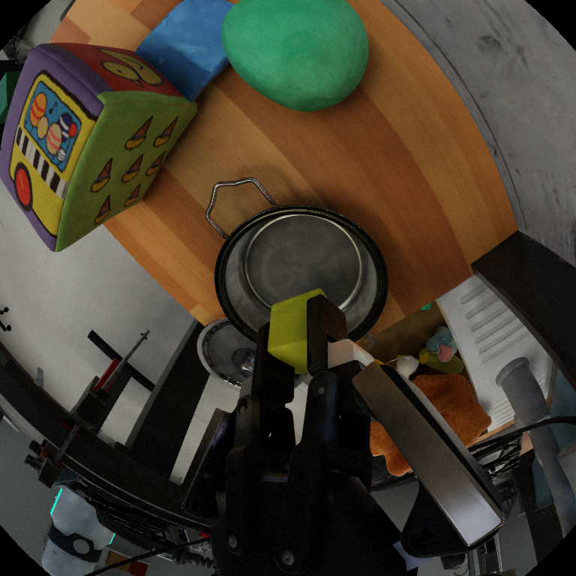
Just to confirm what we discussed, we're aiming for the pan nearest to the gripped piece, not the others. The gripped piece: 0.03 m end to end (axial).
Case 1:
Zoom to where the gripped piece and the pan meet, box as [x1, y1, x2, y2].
[160, 90, 500, 430]
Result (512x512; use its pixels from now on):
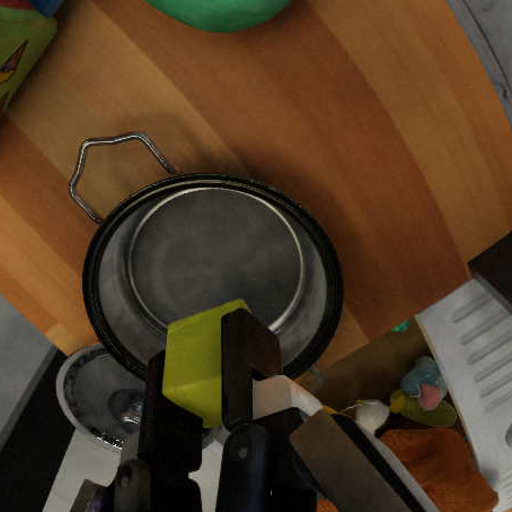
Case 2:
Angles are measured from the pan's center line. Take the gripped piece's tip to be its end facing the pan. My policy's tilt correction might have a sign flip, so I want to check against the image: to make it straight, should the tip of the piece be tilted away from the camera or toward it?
The tip should be tilted away from the camera.
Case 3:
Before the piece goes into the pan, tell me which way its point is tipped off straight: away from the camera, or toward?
Toward
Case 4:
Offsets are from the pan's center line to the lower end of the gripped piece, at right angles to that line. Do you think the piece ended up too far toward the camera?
No
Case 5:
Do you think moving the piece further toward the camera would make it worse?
No
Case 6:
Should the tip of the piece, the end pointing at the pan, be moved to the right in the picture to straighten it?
Yes
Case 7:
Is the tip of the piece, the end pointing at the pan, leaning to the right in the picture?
No
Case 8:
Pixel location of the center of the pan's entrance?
[210, 307]
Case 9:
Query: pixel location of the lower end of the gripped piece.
[222, 333]
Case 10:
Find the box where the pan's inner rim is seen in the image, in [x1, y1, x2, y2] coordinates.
[86, 179, 339, 398]
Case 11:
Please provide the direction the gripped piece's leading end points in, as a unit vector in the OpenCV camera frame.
[0.04, -0.71, 0.70]
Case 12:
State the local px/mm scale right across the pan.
2.7
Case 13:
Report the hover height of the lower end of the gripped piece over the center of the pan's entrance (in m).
0.0075
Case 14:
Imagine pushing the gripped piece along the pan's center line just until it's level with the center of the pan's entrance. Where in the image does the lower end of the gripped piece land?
[223, 321]
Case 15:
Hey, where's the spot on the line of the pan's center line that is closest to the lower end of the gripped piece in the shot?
[208, 318]
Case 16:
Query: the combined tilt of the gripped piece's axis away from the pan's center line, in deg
15
